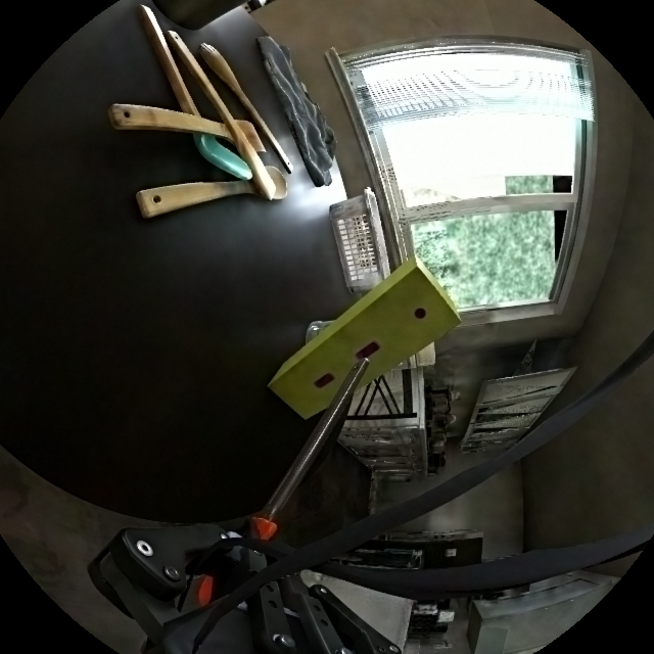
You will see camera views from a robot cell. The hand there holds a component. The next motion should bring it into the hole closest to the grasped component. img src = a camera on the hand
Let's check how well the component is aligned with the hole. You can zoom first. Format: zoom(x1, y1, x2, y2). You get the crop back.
zoom(310, 310, 420, 420)
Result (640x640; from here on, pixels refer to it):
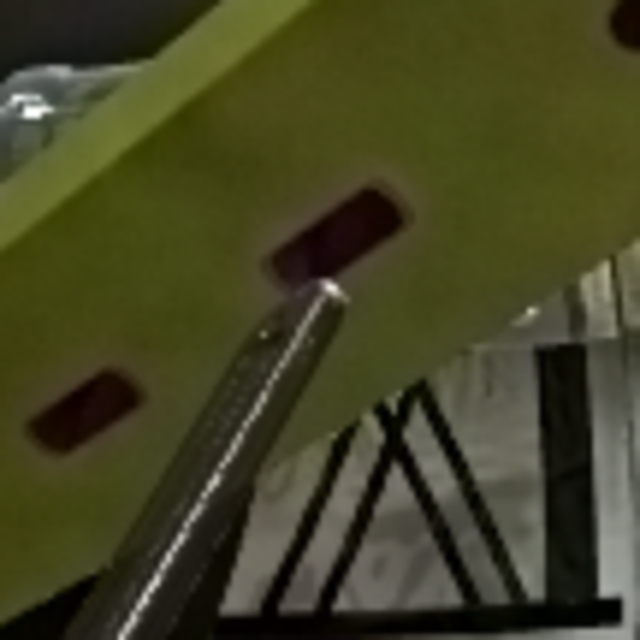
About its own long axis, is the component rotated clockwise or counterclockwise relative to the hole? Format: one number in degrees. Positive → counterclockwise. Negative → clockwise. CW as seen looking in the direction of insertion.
3
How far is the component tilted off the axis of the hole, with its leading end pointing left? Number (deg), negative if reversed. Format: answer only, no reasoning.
-9
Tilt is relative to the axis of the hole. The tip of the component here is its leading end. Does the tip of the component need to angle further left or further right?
Further left
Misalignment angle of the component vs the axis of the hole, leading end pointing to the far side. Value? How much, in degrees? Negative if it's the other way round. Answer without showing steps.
-6
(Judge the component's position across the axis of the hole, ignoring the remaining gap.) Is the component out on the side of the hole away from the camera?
Yes
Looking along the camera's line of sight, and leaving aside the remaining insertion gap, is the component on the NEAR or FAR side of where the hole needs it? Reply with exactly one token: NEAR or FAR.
FAR
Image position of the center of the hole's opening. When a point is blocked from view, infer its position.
(335, 241)
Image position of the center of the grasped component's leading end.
(309, 300)
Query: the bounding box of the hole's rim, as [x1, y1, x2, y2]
[263, 182, 410, 297]
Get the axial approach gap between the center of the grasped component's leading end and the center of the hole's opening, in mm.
9
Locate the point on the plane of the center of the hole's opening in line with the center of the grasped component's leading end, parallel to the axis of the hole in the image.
(317, 271)
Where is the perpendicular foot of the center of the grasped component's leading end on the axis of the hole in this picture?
(328, 270)
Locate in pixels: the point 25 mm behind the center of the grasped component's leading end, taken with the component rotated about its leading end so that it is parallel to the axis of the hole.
(284, 388)
